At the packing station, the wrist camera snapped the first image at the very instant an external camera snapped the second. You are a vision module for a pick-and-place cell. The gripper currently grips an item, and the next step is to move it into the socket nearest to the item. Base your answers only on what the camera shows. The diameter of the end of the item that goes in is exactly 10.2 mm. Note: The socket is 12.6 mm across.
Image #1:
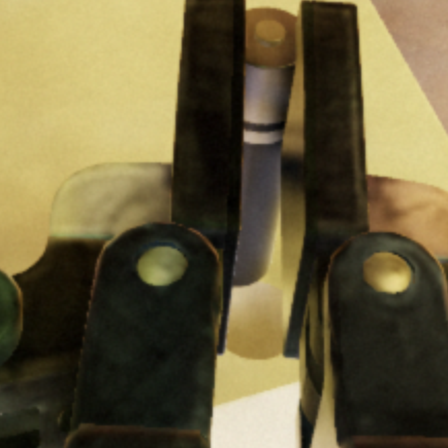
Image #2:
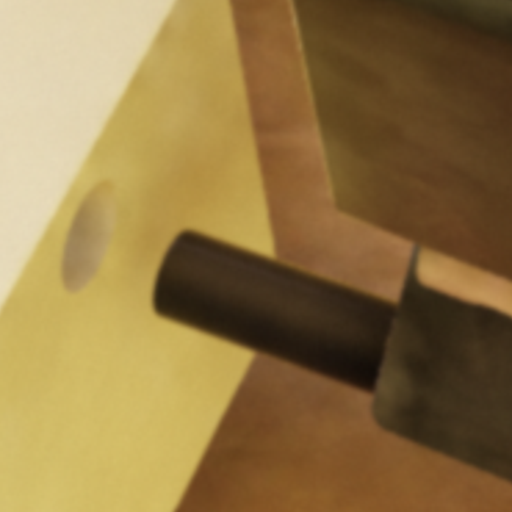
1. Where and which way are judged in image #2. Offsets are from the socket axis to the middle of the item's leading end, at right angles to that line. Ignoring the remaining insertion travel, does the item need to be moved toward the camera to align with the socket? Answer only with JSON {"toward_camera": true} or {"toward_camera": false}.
{"toward_camera": true}
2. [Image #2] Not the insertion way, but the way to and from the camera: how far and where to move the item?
6 mm closer to the camera
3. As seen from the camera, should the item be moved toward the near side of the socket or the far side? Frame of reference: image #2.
near
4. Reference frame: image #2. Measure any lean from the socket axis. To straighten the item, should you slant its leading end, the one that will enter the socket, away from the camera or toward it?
away
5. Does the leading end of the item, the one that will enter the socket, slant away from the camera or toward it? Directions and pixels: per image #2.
toward
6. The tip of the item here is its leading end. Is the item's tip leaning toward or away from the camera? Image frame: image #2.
It's leaning toward the camera.
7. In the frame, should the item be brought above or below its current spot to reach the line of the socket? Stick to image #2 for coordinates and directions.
Above
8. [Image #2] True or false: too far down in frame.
True
